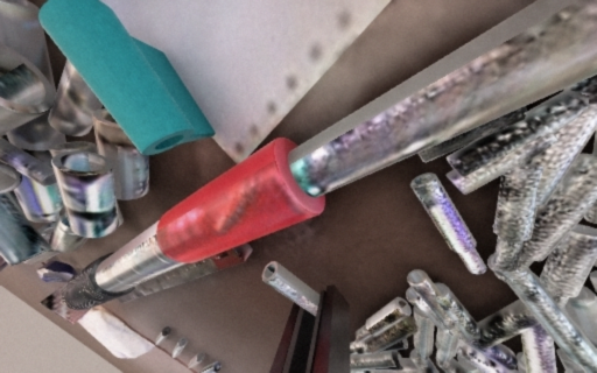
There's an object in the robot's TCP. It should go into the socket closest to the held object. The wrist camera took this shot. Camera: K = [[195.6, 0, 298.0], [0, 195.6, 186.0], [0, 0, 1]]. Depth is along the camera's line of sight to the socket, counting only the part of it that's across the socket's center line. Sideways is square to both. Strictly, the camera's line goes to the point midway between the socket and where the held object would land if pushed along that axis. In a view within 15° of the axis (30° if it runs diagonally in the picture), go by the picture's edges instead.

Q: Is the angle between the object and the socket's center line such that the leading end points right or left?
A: Left
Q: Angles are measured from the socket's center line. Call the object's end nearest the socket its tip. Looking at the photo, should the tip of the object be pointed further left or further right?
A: It should be pointed further right.
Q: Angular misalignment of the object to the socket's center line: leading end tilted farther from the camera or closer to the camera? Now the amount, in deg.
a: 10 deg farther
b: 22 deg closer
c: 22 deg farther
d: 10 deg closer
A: d
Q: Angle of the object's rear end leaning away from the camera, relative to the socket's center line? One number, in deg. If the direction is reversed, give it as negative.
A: 10
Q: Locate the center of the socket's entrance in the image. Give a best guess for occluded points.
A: (170, 142)
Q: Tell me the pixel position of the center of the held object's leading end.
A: (269, 270)
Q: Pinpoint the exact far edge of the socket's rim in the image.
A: (172, 145)
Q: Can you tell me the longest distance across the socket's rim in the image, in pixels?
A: 32
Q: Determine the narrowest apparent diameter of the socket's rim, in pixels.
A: 7
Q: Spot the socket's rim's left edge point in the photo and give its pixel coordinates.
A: (154, 149)
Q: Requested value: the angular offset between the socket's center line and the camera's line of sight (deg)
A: 77
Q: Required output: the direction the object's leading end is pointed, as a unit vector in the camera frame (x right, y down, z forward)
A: [-0.59, -0.67, -0.46]
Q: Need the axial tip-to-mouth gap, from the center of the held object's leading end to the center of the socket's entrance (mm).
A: 60.0
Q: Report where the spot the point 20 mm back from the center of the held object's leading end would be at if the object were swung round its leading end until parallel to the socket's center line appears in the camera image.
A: (294, 305)
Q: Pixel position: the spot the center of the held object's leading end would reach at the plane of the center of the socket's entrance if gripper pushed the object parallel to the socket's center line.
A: (174, 138)
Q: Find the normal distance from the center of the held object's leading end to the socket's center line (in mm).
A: 2.9
